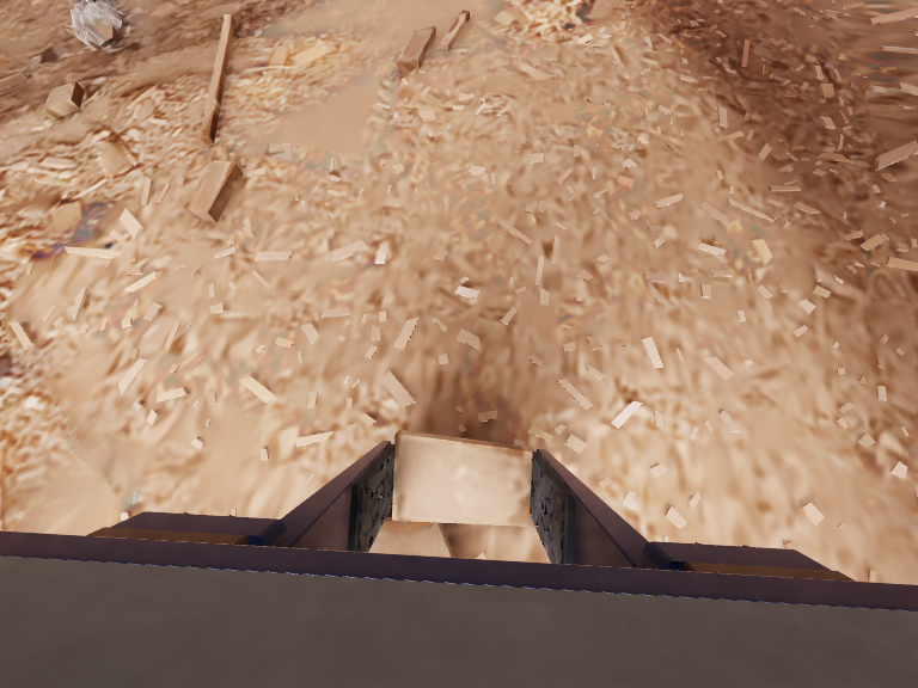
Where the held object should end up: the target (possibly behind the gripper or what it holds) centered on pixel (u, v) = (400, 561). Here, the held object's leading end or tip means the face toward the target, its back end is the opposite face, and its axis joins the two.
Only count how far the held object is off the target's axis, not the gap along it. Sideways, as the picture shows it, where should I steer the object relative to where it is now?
Further left
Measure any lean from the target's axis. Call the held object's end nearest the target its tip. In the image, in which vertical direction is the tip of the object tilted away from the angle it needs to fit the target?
Up
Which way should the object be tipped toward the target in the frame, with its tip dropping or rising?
dropping
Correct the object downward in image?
Yes
